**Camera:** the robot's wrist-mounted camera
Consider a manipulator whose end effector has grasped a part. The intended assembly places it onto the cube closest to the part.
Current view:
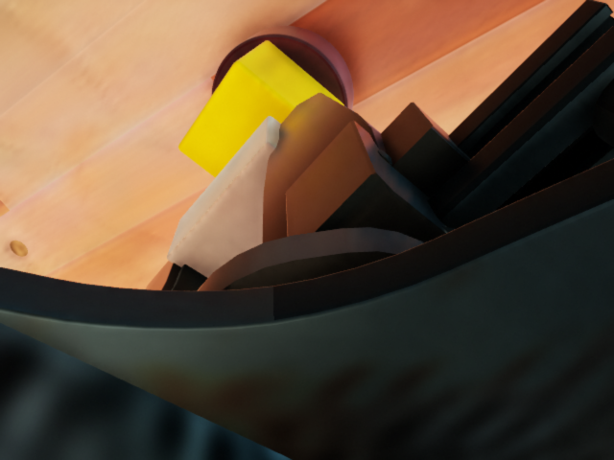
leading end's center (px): (279, 212)
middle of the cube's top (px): (251, 144)
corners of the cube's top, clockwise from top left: (235, 58), (333, 140), (264, 218), (174, 149)
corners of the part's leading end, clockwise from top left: (269, 113), (380, 204), (288, 293), (178, 220)
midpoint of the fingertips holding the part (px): (269, 211)
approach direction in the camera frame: [0.18, -0.50, 0.85]
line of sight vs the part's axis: 28°
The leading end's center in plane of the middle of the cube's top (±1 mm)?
no
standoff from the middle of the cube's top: 25.7 mm
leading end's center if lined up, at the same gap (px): (215, 190)
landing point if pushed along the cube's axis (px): (304, 162)
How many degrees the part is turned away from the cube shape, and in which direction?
3° clockwise
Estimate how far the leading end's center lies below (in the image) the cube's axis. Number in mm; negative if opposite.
3.6
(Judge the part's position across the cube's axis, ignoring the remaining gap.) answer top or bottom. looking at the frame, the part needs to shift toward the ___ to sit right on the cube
top
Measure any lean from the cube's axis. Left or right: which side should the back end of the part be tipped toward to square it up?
Left
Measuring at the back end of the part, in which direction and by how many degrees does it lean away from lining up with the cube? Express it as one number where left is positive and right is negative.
-13°
